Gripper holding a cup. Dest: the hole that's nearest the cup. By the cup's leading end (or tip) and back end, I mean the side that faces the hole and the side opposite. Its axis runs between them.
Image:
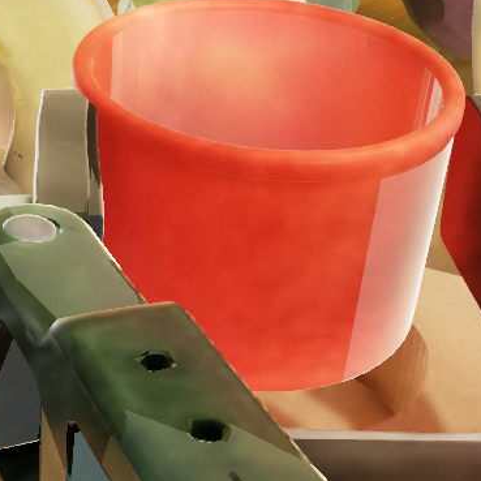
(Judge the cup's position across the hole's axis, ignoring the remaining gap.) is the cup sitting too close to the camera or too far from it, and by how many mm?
too far from the camera, 2.2 mm

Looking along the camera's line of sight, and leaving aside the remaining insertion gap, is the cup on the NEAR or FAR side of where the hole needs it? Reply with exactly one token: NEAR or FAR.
FAR

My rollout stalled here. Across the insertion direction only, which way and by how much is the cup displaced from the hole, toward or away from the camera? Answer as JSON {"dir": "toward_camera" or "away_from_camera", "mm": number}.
{"dir": "away_from_camera", "mm": 2.2}

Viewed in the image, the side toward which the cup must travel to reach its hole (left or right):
Right

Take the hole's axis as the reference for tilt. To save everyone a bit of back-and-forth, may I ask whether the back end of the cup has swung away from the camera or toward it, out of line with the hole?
Toward

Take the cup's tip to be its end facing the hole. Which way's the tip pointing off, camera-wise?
Away from the camera.
